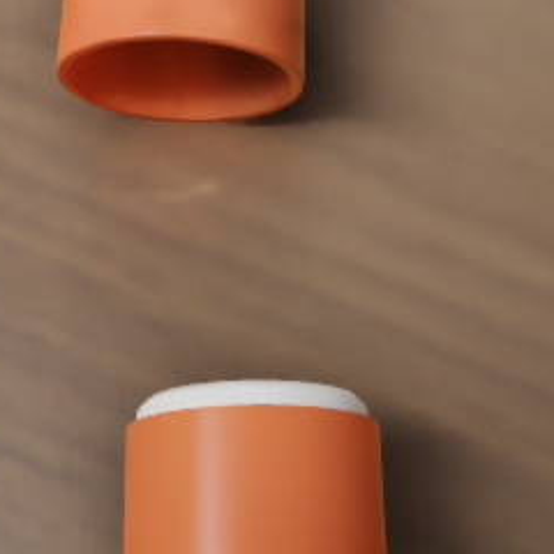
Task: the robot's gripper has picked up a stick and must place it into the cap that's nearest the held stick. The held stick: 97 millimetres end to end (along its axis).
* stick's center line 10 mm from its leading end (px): (254, 512)
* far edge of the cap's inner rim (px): (180, 119)
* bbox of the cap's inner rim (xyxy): [67, 39, 292, 120]
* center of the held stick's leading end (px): (252, 402)
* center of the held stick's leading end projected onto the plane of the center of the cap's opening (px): (262, 82)
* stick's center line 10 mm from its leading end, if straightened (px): (248, 512)
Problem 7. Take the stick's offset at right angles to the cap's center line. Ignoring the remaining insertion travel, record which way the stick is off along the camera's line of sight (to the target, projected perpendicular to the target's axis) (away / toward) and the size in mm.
Toward, 1.1 mm
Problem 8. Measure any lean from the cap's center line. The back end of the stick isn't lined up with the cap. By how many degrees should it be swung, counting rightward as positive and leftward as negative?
-3°
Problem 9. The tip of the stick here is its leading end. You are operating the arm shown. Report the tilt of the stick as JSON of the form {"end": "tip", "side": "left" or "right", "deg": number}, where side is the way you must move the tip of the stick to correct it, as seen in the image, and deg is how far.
{"end": "tip", "side": "right", "deg": 3}
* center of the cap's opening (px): (179, 82)
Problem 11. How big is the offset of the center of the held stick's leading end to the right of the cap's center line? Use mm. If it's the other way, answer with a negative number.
9.1
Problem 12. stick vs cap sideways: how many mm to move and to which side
9.1 mm, left
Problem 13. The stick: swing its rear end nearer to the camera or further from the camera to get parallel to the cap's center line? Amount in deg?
further, 2°
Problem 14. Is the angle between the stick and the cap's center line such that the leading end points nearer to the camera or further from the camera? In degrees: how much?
further, 2°
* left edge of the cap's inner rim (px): (66, 76)
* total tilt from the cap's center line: 3°
